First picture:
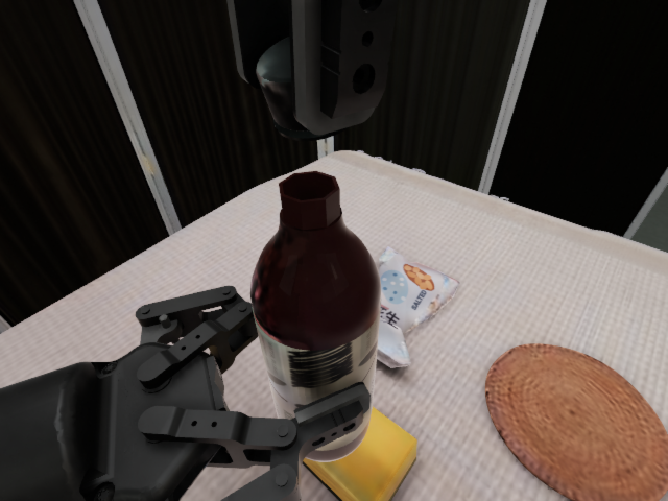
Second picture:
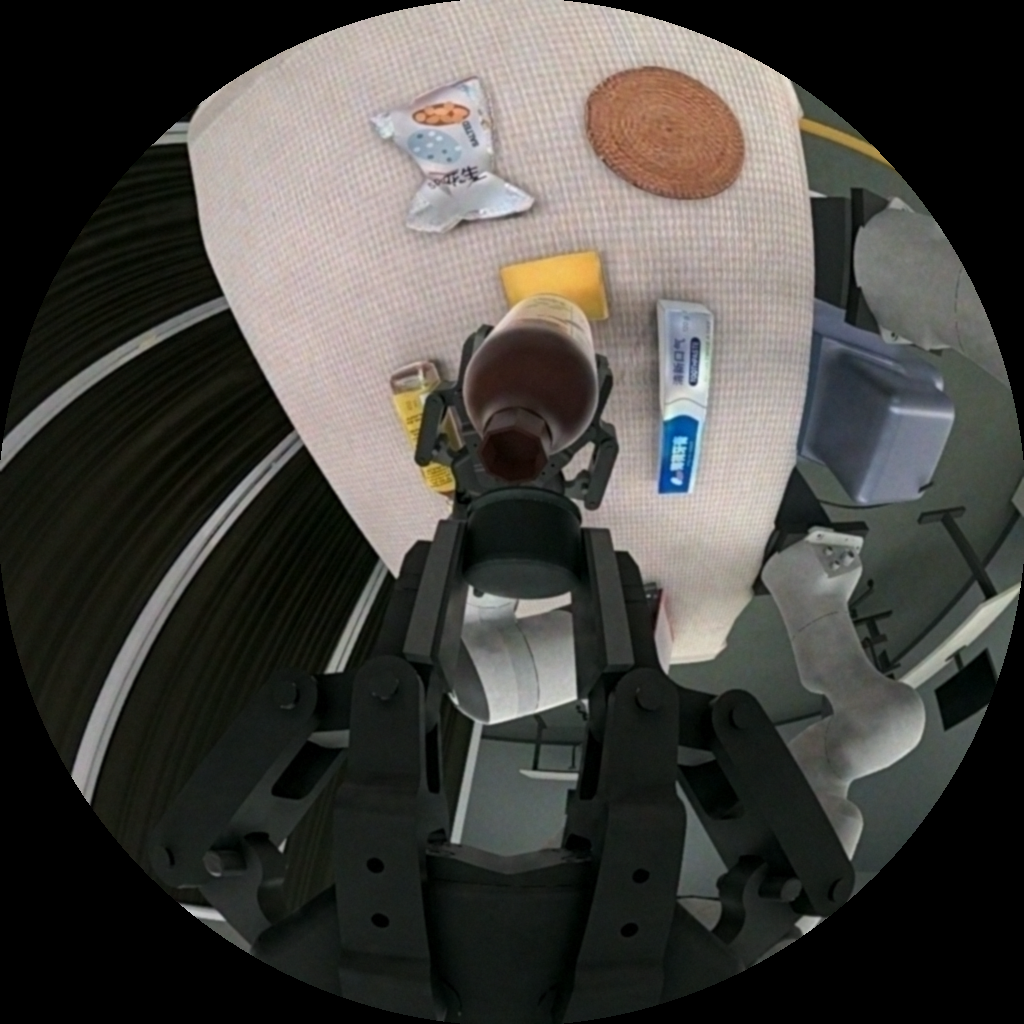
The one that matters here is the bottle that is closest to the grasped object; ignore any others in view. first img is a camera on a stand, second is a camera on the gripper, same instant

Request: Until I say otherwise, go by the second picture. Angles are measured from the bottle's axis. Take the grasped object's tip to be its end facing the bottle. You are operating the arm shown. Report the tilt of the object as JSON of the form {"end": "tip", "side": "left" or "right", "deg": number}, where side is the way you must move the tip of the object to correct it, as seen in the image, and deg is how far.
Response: {"end": "tip", "side": "right", "deg": 6}
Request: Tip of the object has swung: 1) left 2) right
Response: 1
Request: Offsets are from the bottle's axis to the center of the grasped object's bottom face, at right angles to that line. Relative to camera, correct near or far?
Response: Far
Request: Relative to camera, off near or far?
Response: Near
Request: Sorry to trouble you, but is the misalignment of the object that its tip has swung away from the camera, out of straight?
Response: No
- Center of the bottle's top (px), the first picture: (308, 185)
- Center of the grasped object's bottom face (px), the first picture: (319, 110)
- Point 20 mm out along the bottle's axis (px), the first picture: (304, 134)
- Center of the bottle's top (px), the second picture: (512, 456)
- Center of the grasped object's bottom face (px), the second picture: (524, 518)
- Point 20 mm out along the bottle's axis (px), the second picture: (502, 495)
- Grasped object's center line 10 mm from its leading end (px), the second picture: (522, 553)
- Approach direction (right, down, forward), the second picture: [0.14, -0.68, 0.72]
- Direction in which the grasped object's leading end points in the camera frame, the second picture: [0.07, -0.86, 0.51]
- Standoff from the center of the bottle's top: 30 mm
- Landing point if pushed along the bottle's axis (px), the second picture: (535, 454)
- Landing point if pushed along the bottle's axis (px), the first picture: (323, 192)
